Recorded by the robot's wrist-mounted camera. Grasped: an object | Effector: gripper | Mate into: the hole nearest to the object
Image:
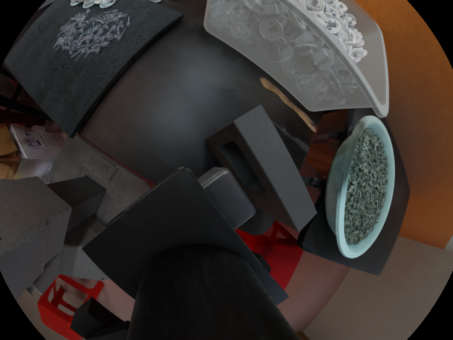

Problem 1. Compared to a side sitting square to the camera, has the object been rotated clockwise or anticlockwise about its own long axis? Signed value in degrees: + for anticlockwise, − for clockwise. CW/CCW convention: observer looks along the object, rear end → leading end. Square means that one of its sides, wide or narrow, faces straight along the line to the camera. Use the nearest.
-19
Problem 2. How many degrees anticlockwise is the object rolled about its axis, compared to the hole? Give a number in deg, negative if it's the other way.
1
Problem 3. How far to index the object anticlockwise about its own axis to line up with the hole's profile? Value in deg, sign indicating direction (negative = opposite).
-1
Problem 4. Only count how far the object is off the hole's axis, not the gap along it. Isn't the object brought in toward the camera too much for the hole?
No
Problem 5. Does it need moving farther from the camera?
No.
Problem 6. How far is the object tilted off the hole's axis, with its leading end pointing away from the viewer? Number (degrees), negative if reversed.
0
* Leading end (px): (235, 187)
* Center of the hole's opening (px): (240, 168)
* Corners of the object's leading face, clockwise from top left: (214, 165), (228, 166), (259, 213), (240, 201)
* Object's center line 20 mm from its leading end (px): (219, 199)
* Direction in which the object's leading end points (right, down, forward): [0.78, -0.59, 0.21]
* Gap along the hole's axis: 13.9 mm
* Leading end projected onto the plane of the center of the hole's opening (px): (245, 179)
